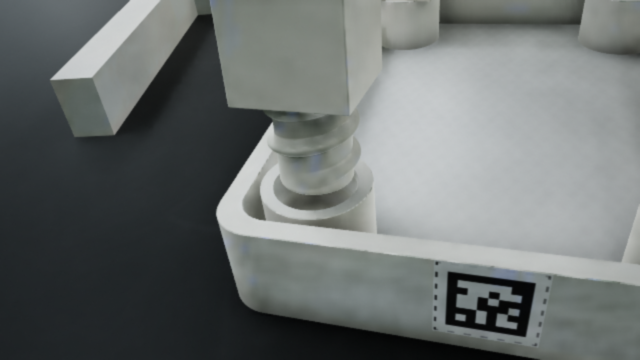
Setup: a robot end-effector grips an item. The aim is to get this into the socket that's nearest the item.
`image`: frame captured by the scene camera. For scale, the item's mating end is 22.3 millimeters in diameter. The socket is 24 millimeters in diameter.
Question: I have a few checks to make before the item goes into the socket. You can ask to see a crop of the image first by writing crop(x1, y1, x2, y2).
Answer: crop(180, 0, 500, 320)
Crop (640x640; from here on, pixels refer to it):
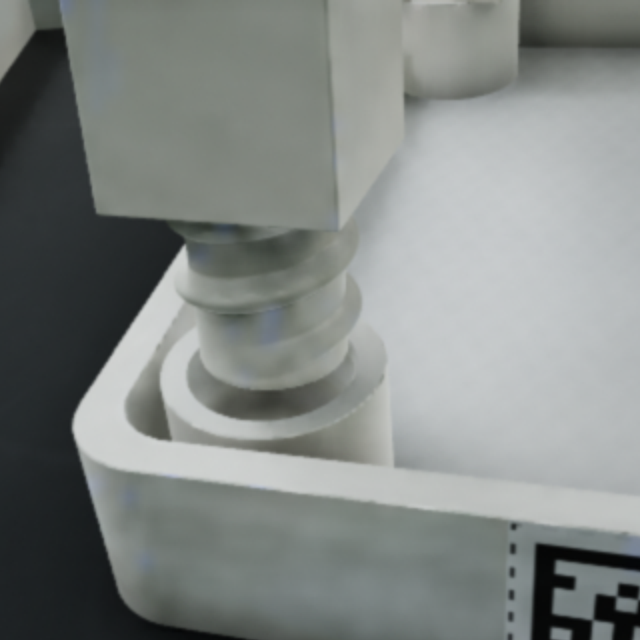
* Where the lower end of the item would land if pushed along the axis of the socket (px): (279, 389)
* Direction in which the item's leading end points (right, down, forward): [0.08, 0.86, 0.51]

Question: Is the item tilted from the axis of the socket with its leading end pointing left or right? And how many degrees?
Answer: Left, 2°

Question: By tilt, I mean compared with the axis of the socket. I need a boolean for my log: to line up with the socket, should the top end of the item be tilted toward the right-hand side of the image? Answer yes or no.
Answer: no
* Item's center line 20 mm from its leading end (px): (262, 218)

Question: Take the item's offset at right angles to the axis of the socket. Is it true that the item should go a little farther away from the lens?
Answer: Yes

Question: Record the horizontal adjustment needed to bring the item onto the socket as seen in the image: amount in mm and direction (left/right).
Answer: 0.7 mm left

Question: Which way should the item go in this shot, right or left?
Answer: It should go left.
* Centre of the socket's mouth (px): (271, 365)
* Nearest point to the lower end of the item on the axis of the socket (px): (266, 330)
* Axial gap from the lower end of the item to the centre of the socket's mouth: 6.1 mm
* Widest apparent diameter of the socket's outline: 169 px
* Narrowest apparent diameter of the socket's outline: 101 px

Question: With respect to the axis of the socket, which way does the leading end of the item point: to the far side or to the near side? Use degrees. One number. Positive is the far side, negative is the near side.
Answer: -6
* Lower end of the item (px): (275, 353)
